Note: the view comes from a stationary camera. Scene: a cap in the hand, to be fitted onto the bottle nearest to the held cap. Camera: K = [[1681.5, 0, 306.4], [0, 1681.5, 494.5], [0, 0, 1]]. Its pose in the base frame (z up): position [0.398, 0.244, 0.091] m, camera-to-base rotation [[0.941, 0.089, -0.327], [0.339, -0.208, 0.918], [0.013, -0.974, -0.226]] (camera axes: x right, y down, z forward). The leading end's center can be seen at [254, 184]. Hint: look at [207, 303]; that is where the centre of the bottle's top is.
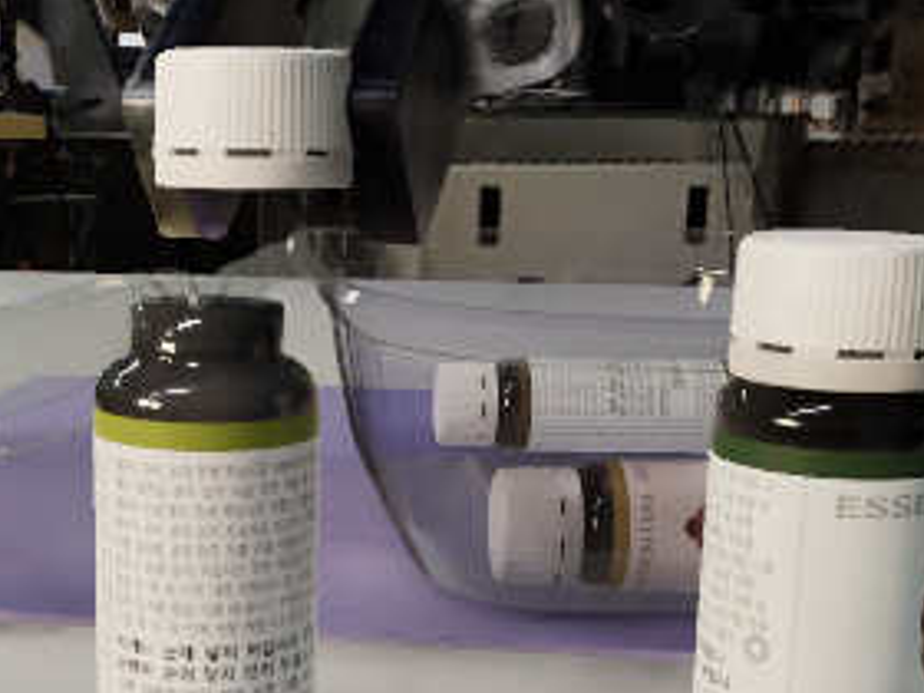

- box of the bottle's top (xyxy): [129, 294, 283, 312]
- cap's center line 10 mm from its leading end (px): [253, 89]
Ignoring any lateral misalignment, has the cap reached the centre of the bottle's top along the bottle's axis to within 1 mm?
no
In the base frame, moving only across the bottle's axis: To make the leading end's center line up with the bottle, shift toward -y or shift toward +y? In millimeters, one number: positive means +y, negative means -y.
-11
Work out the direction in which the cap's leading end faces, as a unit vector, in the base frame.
[0.01, 0.00, -1.00]
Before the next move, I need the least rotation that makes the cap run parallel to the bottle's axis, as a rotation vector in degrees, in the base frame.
[0, 1, 0]
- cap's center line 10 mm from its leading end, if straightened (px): [254, 89]
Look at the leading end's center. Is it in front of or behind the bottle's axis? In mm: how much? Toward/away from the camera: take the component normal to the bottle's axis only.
Unclear from this view: probably between 0 mm and 13 mm behind. A closer look or another angle would help.
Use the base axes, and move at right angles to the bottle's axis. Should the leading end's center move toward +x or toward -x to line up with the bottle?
-x
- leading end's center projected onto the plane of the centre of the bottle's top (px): [253, 293]
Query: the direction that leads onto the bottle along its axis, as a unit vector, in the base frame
[0.00, 0.00, -1.00]
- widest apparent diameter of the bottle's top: 154 px
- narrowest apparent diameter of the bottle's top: 18 px
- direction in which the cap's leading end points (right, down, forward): [0.00, 0.97, 0.22]
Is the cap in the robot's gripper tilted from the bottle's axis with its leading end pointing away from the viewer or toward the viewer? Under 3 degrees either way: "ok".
ok
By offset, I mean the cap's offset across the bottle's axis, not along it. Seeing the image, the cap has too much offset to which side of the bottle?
The right
